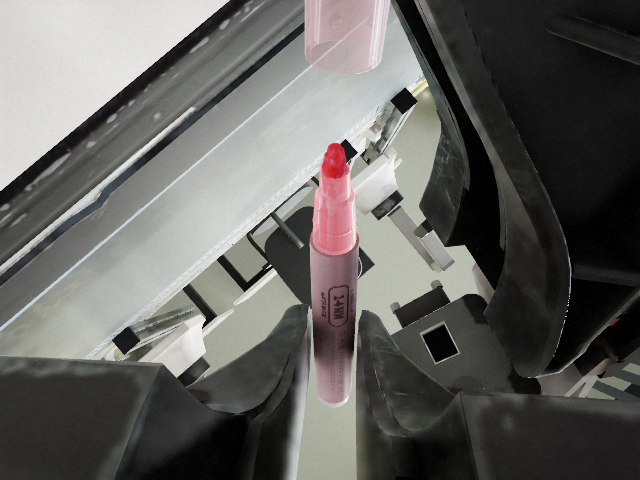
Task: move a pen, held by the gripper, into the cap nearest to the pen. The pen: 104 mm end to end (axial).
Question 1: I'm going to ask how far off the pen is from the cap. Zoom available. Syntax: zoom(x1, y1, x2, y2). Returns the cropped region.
zoom(210, 0, 480, 270)
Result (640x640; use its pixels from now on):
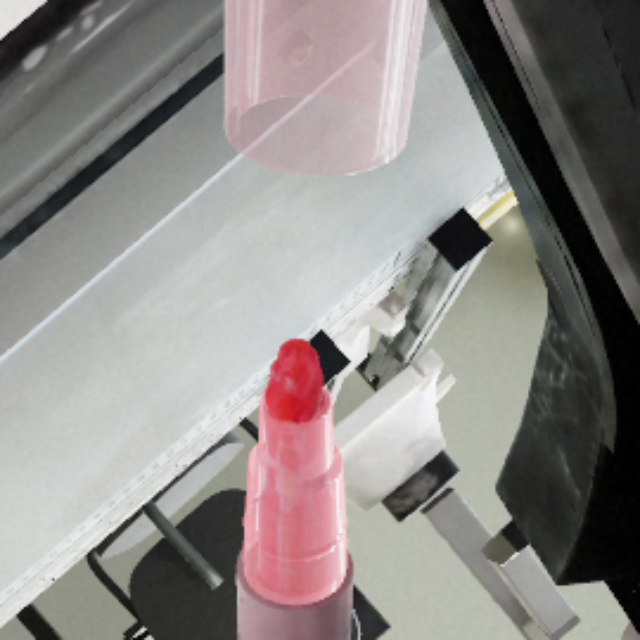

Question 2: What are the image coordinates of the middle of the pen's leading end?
(297, 341)

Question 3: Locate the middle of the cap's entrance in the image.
(315, 131)

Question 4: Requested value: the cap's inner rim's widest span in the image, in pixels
156

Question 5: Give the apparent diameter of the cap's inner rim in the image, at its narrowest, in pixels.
74

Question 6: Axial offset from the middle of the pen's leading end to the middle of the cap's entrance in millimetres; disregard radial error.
16 mm

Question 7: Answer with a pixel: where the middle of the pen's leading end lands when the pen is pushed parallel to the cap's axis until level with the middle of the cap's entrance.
(313, 142)

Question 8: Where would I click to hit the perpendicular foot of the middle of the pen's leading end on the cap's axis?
(299, 329)

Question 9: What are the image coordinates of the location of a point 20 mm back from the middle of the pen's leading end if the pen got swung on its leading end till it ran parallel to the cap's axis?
(283, 522)

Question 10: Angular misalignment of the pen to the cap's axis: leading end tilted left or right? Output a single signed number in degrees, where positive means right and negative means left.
-3

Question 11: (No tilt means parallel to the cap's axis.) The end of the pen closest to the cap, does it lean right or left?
It leans left.

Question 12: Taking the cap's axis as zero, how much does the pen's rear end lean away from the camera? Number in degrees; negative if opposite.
1

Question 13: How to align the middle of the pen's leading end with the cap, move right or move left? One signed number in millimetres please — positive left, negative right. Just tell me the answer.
0

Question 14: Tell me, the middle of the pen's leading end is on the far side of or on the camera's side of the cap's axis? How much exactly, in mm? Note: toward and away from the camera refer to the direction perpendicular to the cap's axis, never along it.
2 mm to the camera's side

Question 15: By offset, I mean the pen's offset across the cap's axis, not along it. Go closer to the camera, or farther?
Farther.
